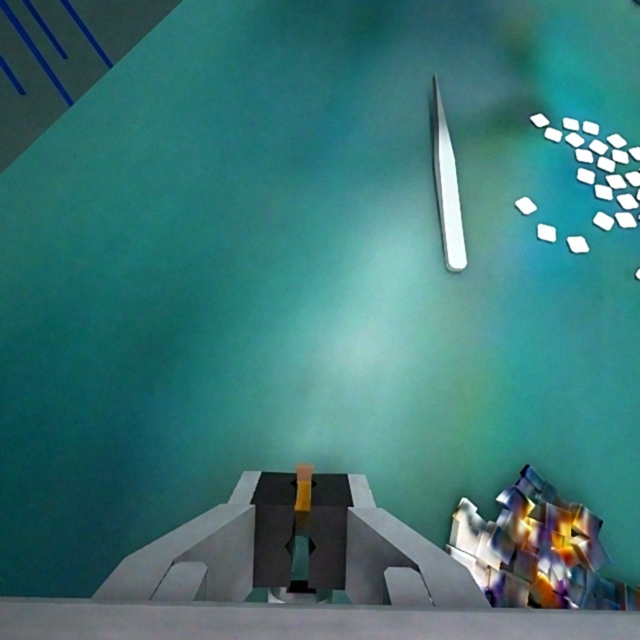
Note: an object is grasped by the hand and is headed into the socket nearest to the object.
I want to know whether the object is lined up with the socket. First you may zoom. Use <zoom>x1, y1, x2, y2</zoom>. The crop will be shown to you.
<zoom>200, 420, 390, 610</zoom>
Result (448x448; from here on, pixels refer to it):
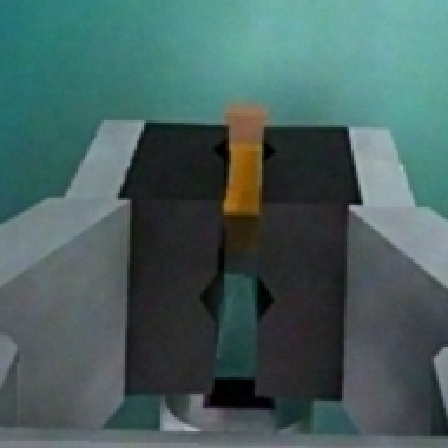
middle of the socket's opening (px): (239, 392)
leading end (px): (242, 259)
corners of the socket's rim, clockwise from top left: (210, 379), (267, 380), (269, 406), (208, 406)
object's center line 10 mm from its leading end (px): (244, 174)
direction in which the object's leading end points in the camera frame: [-0.03, 1.00, 0.06]
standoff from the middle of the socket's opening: 12.1 mm
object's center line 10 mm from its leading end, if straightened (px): (246, 159)
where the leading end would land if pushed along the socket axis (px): (236, 391)

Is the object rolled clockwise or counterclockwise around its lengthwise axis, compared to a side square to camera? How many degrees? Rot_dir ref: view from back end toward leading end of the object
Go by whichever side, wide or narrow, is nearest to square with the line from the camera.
2° clockwise

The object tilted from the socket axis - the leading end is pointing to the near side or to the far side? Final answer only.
far side

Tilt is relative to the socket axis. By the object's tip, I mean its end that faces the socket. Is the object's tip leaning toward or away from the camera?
It's leaning away from the camera.

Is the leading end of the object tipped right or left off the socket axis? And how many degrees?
1° right
